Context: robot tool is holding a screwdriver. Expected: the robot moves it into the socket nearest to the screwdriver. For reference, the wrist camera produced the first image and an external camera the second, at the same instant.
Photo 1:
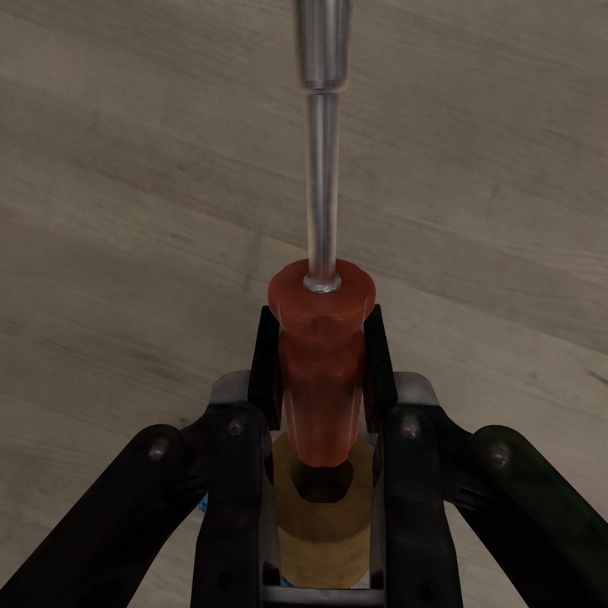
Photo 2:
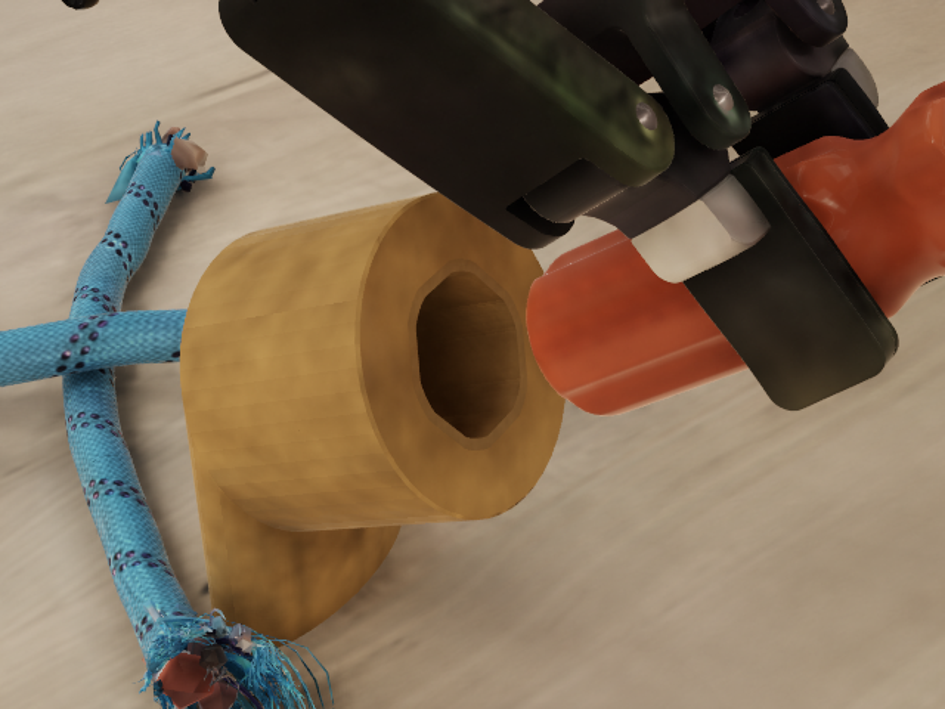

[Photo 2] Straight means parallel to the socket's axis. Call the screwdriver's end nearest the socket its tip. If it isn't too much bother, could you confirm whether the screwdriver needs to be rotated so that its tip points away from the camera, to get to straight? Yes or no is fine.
No
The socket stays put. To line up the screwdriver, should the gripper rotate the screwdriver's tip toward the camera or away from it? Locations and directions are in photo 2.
Rotate the tip 4° toward the camera.
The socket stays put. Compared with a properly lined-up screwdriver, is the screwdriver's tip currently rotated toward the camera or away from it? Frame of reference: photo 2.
The tip is rotated 4° away from the camera.
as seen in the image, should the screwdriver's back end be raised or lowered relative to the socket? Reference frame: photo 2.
it should be lowered.
